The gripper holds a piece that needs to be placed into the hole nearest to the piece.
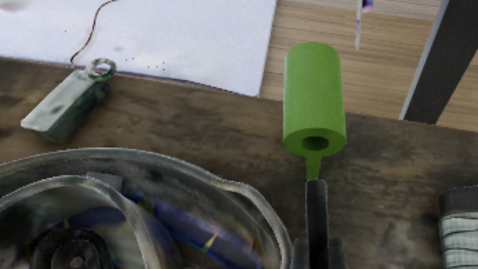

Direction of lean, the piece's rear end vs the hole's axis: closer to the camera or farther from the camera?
Farther
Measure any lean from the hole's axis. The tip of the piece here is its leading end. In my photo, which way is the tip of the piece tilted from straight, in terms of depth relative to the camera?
Toward the camera
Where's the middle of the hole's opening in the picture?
(314, 143)
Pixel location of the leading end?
(315, 180)
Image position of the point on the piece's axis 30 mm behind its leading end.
(317, 244)
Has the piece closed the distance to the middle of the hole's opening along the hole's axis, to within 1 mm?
No
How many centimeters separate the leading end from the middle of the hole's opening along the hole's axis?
1.86 cm
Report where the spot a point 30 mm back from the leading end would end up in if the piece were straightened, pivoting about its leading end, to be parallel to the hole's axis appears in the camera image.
(317, 243)
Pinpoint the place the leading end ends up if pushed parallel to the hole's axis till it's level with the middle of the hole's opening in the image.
(315, 146)
